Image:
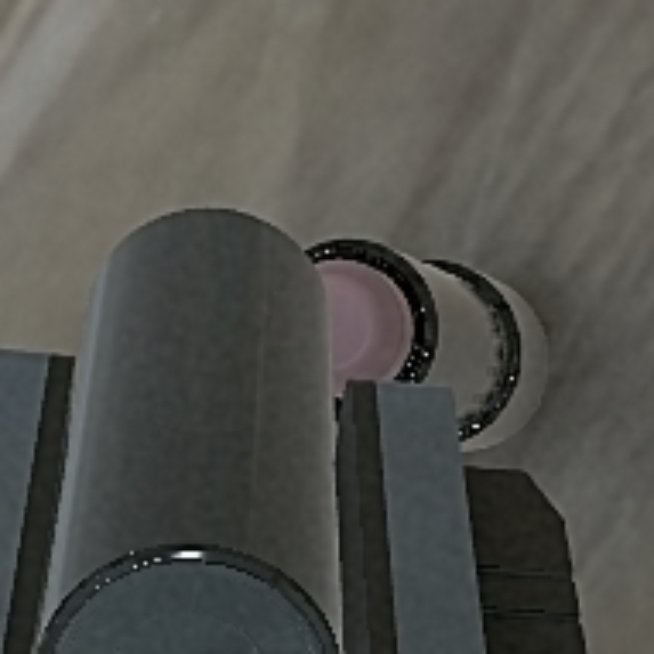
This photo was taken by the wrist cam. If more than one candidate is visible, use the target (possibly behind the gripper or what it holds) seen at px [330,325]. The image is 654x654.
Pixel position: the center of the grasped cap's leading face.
(208, 323)
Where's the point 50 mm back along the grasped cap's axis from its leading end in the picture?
(191, 640)
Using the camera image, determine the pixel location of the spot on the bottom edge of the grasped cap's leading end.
(207, 436)
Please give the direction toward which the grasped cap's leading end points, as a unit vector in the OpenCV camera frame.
[-0.02, -0.23, 0.97]
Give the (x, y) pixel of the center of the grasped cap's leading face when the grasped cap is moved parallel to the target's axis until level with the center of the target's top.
(288, 341)
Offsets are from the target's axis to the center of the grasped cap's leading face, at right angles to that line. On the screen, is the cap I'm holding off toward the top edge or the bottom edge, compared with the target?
bottom
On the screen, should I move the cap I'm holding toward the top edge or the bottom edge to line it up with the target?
top
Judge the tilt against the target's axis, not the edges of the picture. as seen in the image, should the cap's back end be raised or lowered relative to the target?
it should be raised.
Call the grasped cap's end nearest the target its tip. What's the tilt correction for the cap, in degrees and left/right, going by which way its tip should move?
11.9° right
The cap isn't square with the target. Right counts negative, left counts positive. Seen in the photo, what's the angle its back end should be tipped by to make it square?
11.9°
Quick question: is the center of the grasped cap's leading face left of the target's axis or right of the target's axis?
left
